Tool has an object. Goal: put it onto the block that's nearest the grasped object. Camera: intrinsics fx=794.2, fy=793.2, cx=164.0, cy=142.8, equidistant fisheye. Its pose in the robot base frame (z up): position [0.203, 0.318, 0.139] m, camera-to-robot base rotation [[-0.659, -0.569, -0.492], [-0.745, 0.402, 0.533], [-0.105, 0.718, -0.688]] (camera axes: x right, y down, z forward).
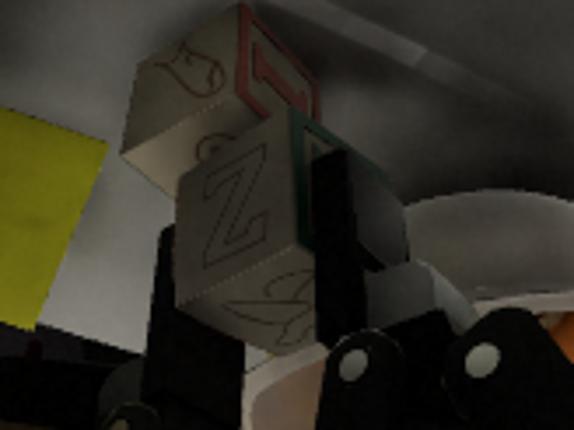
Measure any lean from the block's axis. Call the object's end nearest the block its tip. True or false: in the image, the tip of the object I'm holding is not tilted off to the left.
False

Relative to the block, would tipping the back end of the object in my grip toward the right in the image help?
No

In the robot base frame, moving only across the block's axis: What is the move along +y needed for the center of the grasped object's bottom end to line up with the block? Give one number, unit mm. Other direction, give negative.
+11.8

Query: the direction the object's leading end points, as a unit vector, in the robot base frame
[0.08, -0.01, -1.00]

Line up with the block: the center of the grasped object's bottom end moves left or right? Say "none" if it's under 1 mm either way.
left

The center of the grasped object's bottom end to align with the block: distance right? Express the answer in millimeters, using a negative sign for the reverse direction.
-12.5

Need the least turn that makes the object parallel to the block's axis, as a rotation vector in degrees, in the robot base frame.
[1, 5, 0]

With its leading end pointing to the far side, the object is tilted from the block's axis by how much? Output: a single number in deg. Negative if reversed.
-4

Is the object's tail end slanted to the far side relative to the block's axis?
yes

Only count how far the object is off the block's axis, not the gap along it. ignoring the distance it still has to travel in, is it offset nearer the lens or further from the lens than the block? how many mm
nearer the lens, 3.1 mm

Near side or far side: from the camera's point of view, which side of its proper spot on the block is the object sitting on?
Near side

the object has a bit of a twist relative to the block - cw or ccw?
ccw

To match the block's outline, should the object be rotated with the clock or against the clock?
with
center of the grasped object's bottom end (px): (284, 175)
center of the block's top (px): (221, 167)
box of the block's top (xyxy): [117, 90, 325, 231]
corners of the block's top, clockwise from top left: (117, 156), (236, 90), (325, 178), (209, 231)
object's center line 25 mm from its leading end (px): (288, 286)
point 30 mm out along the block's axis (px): (212, 291)
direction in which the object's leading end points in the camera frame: [0.06, -0.77, 0.64]
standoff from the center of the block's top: 4.3 mm
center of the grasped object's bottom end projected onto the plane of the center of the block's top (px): (284, 159)
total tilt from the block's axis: 5°
